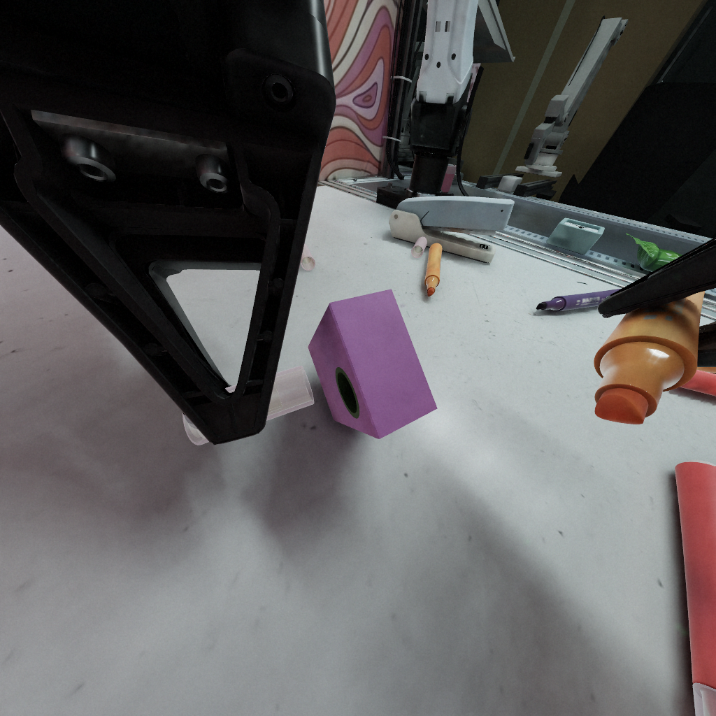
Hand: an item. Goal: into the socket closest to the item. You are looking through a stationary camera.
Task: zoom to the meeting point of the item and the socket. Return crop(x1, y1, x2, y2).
crop(240, 320, 360, 440)
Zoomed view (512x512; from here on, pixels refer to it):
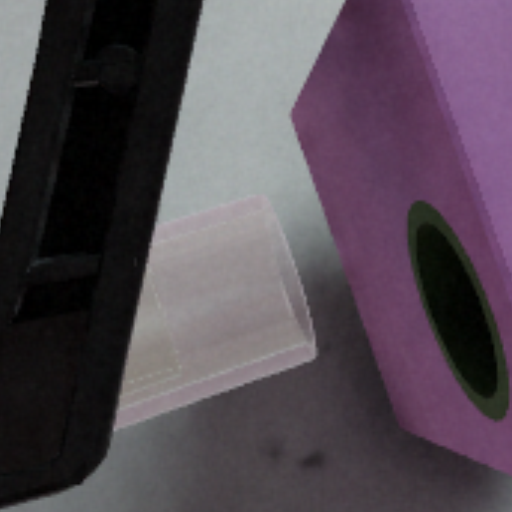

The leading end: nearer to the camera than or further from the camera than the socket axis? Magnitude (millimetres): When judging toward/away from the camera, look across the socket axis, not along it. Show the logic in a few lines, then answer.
Leading end at (288, 275), socket at (454, 310)
Gap along the axis ≈ 12.0 mm
Pushed straight in, it lands at (412, 230)
Its miss has a component of 11.0 px further from the camera
Scale that way ≈ 2.93 px/mm
Offset = 11.0 / 2.93 = 3.8 mm
=> further, 3.8 mm

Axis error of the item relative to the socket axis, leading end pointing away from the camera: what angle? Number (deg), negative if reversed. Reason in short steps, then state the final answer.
If it were straight, the item would be seen about 83° from end-on
It's seen about 84° from end-on
Its rear end leans 84 - 83 = 1° further from the camera, so its leading end points nearer to the camera
=> -1

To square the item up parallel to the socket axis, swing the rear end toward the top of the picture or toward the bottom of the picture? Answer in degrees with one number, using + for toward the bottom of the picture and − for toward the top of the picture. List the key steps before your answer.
Leading end at (288, 275)
10 mm back along its center line: (172, 314)
If it were straight, that would be at (173, 317)
The difference has a component of 2.9 px toward the top of the picture
At about 11.94 px/mm, that's 2.9 / 11.94 = 0.2 mm
Its rear end leans asin(0.2 / 10) = 1° that way, so its leading end points toward the bottom of the picture
=> +1

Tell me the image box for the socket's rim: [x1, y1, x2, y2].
[415, 222, 497, 398]

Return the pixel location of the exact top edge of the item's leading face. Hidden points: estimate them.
(261, 193)

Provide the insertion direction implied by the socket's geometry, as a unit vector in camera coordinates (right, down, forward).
[0.88, -0.30, 0.37]

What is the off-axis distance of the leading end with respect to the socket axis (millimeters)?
8.9 mm
